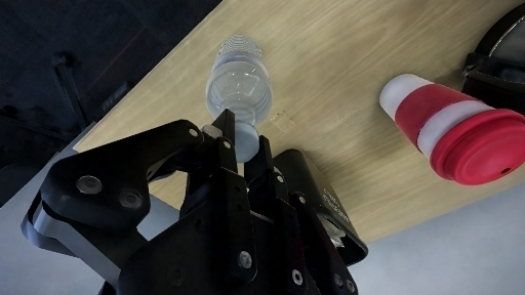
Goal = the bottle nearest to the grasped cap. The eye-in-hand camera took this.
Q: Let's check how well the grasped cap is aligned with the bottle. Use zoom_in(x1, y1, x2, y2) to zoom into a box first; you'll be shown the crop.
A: zoom_in(170, 90, 280, 200)
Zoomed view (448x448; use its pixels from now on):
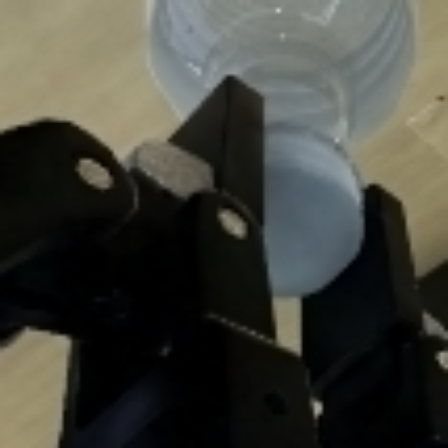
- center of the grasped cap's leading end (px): (279, 197)
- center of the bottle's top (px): (280, 120)
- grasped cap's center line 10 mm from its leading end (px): (281, 229)
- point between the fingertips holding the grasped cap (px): (286, 173)
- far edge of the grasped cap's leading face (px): (277, 265)
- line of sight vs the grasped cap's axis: 32.4°
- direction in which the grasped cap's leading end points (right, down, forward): [-0.13, -0.57, 0.81]
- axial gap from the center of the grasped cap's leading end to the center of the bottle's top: 26.0 mm
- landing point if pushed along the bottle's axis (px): (281, 122)
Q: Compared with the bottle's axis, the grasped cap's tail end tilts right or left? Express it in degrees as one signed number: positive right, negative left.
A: 3.0
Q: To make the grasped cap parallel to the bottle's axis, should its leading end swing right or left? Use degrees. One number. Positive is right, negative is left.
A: 3.0
